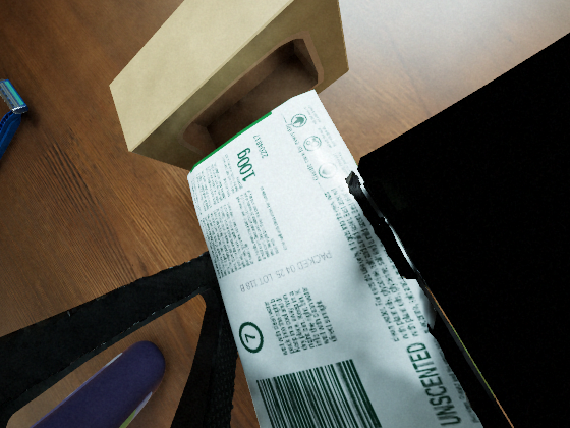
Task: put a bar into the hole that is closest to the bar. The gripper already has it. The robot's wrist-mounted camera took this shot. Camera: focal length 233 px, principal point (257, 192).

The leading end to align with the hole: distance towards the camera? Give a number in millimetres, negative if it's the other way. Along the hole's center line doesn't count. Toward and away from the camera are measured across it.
-2.4

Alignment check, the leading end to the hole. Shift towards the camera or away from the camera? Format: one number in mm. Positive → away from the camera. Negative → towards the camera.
2.4

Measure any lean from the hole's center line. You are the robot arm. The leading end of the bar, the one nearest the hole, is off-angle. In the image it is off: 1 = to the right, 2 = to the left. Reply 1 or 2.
1

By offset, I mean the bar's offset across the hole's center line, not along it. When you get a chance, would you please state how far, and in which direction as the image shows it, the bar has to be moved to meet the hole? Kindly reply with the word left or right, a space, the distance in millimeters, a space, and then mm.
right 5.6 mm

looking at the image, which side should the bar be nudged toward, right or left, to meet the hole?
right

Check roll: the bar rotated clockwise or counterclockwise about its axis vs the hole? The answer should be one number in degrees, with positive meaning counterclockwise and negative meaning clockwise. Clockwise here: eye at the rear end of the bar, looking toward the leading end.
1

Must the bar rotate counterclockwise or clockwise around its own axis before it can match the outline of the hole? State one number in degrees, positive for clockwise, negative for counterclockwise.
1

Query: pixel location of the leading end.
(255, 145)

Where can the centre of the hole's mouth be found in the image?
(250, 107)

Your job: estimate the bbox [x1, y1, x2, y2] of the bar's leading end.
[187, 88, 327, 183]

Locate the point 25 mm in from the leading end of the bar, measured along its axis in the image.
(281, 203)

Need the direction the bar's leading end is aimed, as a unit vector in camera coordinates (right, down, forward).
[-0.35, -0.87, 0.35]

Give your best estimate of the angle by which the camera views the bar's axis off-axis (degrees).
59

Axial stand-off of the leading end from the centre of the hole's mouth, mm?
18.1 mm

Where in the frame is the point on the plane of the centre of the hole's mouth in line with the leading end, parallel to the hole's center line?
(237, 111)

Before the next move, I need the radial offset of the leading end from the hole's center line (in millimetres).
6.1

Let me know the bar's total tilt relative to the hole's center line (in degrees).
5
